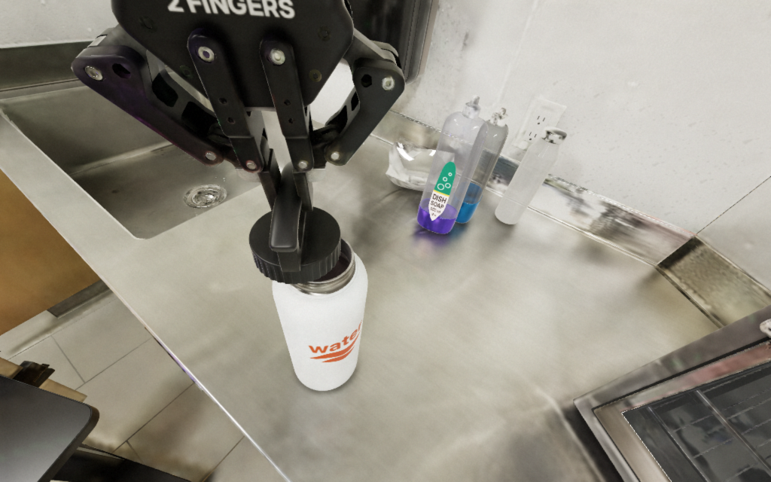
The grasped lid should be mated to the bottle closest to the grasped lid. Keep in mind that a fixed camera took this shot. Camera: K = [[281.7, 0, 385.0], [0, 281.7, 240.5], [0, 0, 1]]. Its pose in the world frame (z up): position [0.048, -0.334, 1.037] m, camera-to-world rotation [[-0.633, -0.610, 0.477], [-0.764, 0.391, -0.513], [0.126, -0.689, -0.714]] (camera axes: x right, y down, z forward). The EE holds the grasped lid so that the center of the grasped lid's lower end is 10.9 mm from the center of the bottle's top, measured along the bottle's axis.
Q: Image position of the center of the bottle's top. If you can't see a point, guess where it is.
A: (320, 254)
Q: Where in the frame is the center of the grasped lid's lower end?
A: (298, 250)
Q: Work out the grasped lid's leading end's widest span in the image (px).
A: 87
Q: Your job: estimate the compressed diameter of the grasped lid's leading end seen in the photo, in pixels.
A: 62
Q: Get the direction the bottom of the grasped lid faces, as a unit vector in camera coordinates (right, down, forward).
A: [-0.12, 0.68, 0.72]
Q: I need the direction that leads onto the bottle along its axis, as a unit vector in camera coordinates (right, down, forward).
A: [-0.13, 0.69, 0.71]
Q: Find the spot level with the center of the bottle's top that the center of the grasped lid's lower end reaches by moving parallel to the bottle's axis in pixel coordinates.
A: (299, 258)
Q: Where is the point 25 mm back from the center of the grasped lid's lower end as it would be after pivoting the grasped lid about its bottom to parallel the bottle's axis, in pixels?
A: (295, 228)
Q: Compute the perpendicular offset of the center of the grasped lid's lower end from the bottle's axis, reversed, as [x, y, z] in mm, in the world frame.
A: [-5.5, -16.2, 0.0]
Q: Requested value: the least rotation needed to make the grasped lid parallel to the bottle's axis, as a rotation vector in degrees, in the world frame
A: [0, 0, 0]
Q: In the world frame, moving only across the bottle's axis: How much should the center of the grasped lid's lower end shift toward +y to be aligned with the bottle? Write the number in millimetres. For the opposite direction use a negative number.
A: -16.2
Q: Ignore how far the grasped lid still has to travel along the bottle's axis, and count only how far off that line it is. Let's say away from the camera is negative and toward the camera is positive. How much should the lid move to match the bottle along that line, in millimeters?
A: -1.9 mm
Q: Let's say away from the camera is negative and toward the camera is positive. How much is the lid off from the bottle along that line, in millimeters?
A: +1.9 mm
